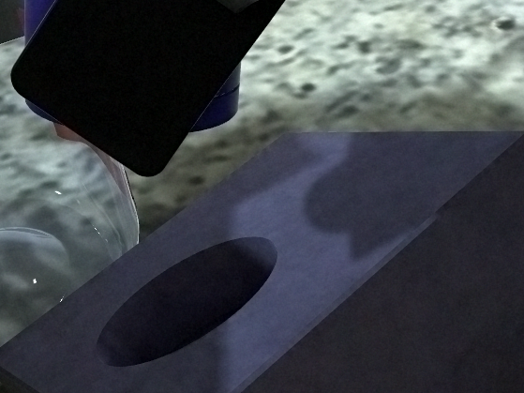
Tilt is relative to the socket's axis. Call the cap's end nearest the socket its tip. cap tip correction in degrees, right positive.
31

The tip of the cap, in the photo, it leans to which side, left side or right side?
left

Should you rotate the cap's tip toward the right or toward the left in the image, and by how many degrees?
Toward the right, 31°

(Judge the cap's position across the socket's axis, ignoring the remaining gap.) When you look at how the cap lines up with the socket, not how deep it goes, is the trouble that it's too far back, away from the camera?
No

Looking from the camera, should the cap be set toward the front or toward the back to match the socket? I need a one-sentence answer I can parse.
It should be set toward the back.

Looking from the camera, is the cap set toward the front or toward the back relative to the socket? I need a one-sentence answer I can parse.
It is set toward the front.

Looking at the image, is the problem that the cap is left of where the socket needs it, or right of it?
It's right of it.

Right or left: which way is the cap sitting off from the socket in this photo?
right

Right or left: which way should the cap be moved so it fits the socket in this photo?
left
